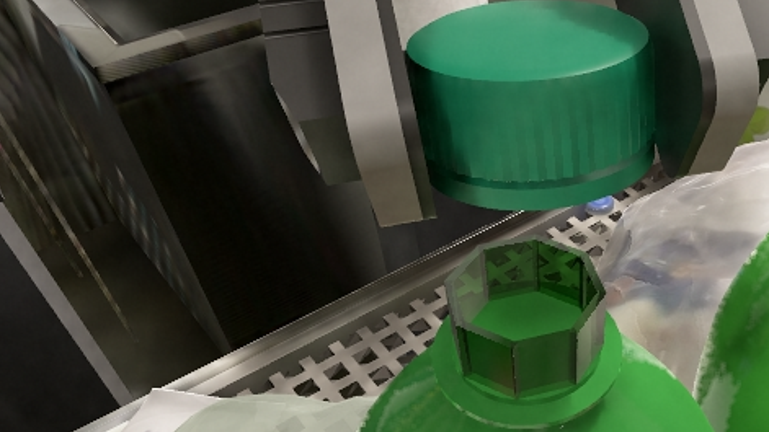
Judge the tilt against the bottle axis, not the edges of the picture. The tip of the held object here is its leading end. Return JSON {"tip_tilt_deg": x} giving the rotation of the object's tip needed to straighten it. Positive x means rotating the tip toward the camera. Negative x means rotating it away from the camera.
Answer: {"tip_tilt_deg": -9}
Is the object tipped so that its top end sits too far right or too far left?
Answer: left
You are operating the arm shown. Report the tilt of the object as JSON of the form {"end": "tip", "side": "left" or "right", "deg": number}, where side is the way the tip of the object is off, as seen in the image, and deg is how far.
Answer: {"end": "tip", "side": "right", "deg": 3}
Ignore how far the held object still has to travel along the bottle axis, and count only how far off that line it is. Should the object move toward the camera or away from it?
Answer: away
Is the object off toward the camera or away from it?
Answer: toward
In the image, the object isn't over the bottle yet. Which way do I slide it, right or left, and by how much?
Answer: Left, 2.9 mm
